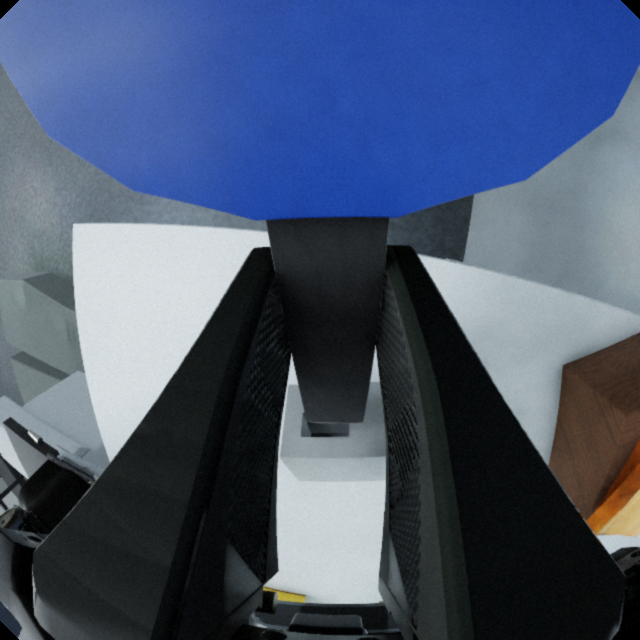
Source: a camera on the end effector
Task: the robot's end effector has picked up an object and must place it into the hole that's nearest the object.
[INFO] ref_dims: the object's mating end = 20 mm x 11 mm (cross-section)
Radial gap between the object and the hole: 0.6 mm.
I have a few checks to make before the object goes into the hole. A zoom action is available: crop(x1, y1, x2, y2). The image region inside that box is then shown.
crop(220, 270, 450, 500)
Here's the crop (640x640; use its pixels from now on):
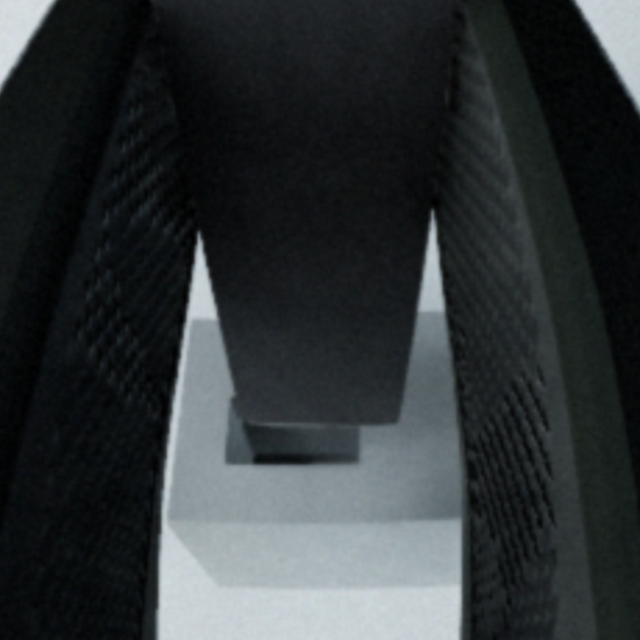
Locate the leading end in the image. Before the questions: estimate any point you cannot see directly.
(322, 410)
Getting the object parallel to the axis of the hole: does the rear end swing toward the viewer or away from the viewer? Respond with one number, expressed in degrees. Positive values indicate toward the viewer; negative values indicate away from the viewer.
-1
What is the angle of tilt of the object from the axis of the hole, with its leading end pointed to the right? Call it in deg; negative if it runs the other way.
-4
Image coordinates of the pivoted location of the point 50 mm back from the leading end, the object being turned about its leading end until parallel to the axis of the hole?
(272, 167)
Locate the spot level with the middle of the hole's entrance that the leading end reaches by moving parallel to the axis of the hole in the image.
(331, 458)
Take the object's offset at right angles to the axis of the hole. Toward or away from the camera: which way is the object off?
Toward the camera
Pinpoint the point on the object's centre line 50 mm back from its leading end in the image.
(314, 168)
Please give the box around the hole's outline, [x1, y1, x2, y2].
[224, 393, 359, 464]
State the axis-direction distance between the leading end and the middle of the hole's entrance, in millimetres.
17.8 mm
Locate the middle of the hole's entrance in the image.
(292, 429)
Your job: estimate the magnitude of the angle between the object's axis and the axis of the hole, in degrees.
4 degrees
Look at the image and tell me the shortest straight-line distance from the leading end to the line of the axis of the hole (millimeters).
8.1 mm
